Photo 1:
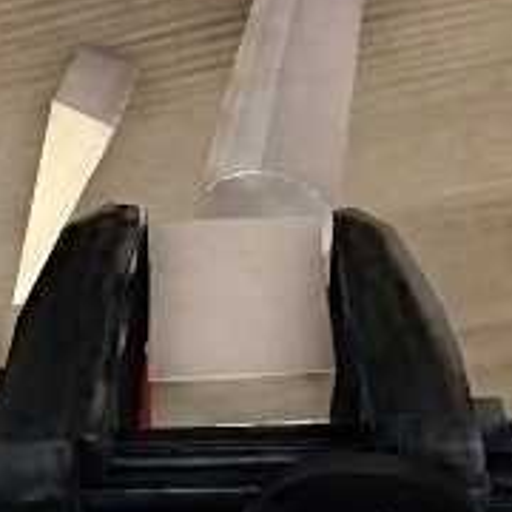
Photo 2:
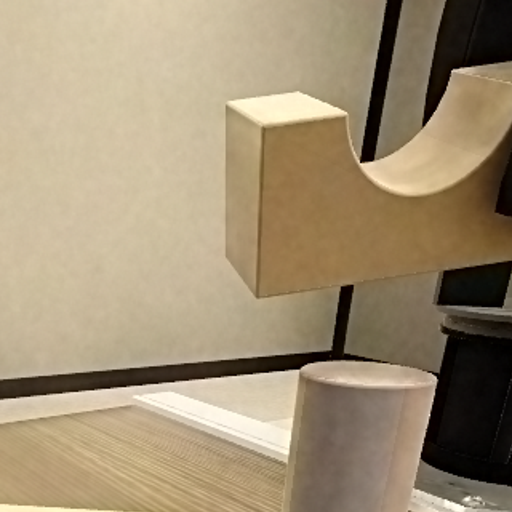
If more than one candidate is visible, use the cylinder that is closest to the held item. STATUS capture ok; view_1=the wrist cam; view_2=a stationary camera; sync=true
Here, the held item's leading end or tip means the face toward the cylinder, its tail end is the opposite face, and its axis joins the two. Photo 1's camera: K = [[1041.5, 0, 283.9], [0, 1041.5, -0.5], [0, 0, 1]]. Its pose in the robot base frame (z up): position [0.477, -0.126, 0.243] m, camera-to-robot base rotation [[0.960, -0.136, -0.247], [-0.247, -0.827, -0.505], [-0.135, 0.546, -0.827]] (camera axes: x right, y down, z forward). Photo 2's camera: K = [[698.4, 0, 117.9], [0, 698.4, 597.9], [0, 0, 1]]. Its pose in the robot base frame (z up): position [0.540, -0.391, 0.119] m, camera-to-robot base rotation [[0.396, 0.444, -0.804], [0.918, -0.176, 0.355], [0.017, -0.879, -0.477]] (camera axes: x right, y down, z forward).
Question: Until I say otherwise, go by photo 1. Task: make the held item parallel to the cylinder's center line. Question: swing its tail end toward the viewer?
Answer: Yes

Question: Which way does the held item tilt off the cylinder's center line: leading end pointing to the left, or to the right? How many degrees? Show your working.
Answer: Leading end at [231, 313]
20 mm back along its center line: [236, 415]
If it were straight, that would be at [210, 405]
The difference has a component of 27.1 px to the right
At about 5.71 px/mm, that's 27.1 / 5.71 = 4.7 mm
Its tail end leans asin(4.7 / 20) = 14° that way, so its leading end points to the left
=> Left, 14°

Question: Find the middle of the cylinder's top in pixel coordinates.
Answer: [264, 226]

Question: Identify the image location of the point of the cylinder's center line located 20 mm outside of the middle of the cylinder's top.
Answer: [248, 302]

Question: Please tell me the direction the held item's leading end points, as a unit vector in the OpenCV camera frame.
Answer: [-0.08, -0.67, 0.73]

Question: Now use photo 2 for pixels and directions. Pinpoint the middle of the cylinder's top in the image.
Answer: [367, 370]

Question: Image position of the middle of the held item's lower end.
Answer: [382, 255]

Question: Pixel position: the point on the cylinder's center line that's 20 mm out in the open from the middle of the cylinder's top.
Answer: [384, 273]

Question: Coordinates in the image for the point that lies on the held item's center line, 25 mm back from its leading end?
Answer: [400, 114]

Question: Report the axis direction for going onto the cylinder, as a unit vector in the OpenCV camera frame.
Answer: [-0.02, 0.88, 0.48]

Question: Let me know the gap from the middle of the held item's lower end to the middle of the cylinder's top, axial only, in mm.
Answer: 23.3 mm

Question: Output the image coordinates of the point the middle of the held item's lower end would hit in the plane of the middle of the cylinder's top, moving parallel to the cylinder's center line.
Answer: [362, 368]

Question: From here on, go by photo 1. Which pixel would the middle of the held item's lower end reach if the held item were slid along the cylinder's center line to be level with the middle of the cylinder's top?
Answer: [251, 225]

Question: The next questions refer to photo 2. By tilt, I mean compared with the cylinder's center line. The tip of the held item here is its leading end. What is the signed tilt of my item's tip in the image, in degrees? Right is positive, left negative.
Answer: 2°

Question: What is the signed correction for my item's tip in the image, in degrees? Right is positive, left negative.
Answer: -2°
